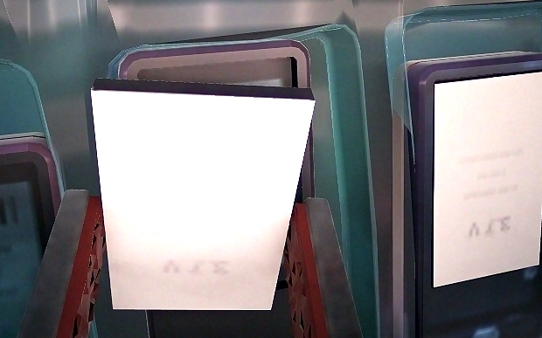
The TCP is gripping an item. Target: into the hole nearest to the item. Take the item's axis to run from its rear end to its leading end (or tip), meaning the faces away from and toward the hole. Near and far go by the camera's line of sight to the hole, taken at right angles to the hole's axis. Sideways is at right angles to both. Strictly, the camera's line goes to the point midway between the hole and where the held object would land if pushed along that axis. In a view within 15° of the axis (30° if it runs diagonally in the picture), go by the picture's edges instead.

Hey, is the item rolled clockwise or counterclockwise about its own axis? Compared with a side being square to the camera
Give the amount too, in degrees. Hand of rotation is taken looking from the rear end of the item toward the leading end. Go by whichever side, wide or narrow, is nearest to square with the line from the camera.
Clockwise, 2°
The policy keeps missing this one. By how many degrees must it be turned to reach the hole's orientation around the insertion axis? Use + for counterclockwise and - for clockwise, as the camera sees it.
5°
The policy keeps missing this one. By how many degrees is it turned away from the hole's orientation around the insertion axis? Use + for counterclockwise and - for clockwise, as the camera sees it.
-5°
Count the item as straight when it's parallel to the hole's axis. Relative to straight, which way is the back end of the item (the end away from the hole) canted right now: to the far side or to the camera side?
Far side
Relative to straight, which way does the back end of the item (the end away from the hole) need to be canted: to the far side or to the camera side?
Camera side
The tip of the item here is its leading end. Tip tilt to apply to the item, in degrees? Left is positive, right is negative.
+21°
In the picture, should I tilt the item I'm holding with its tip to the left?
Yes
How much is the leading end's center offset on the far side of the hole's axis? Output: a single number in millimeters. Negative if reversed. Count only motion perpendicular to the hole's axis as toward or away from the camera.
-8.1
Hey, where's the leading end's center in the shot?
(198, 206)
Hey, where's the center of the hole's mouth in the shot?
(228, 186)
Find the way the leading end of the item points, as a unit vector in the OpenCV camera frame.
[-0.05, -0.59, 0.80]
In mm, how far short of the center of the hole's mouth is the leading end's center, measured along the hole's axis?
21.4 mm
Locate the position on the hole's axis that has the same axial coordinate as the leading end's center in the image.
(248, 213)
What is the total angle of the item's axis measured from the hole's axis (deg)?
27°
